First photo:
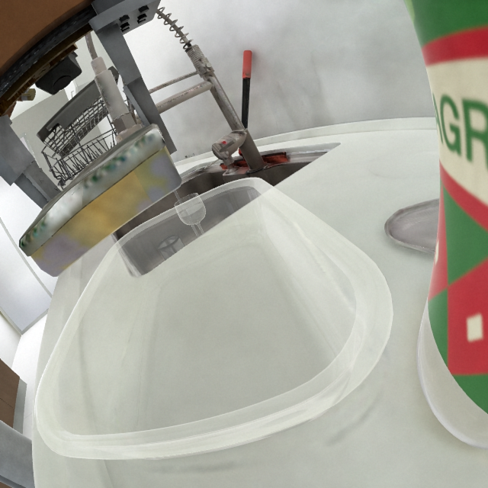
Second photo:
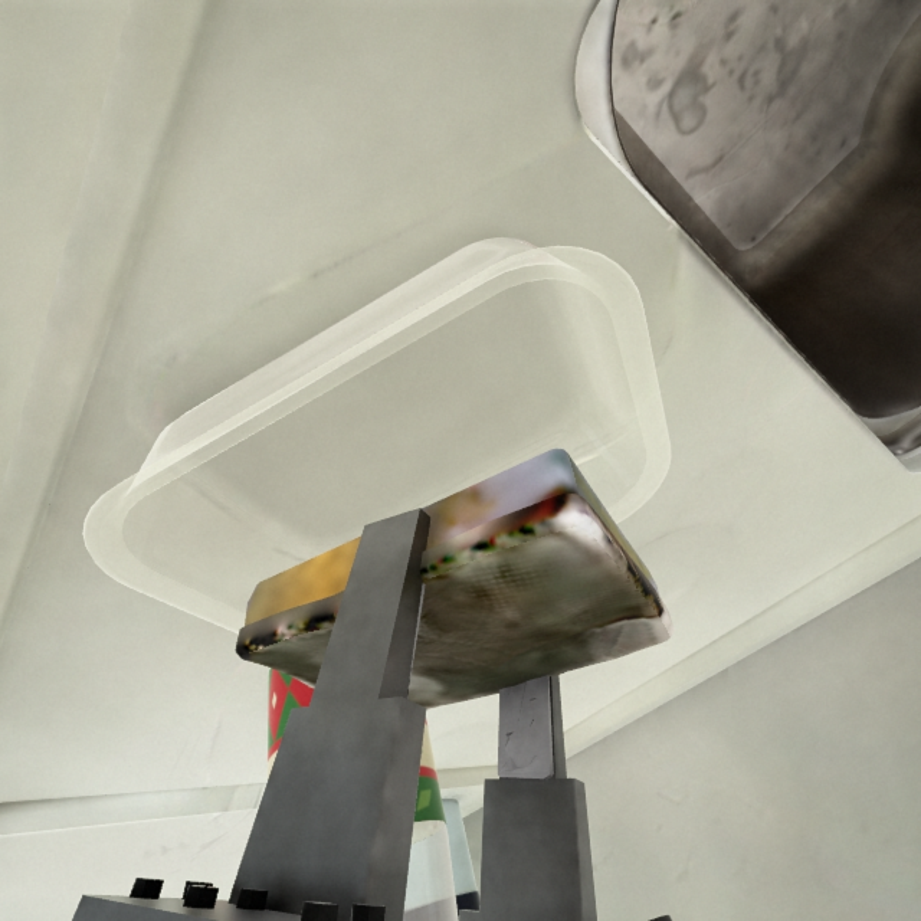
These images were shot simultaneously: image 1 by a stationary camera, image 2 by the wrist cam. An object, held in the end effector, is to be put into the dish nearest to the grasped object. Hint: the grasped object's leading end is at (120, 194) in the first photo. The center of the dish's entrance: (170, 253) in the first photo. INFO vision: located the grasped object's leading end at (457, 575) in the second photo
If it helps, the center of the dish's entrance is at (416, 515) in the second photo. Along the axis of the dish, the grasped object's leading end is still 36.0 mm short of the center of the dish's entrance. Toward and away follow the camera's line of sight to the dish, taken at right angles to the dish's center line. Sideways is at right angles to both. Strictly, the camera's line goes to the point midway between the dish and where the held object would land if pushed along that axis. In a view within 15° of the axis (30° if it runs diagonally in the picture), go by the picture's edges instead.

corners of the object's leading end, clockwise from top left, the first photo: (93, 199), (168, 147), (185, 186), (52, 283)
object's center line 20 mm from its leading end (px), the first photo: (98, 163)
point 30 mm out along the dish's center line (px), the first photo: (139, 200)
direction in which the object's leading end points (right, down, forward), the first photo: [0.39, 0.69, 0.61]
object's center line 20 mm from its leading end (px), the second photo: (461, 645)
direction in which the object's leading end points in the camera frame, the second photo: [-0.05, -0.71, 0.70]
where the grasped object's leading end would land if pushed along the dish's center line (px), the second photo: (431, 482)
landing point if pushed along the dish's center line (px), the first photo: (154, 252)
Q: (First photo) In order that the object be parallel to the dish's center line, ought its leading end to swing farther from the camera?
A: no
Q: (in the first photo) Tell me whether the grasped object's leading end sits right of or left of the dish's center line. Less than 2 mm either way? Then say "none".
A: left
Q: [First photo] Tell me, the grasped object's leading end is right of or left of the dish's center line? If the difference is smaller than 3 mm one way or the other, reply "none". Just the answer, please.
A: left
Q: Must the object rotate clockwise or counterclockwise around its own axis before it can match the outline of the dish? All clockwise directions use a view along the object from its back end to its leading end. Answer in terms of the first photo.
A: clockwise
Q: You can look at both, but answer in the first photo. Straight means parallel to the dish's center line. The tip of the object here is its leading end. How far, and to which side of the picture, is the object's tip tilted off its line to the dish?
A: 7.4° to the right
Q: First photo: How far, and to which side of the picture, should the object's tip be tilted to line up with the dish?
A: 7.4° to the left
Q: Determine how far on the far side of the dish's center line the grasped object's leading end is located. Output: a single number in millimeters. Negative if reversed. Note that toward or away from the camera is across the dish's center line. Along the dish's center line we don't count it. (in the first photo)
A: 15.0
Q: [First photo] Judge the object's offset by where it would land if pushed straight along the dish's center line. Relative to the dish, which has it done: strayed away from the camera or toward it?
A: away
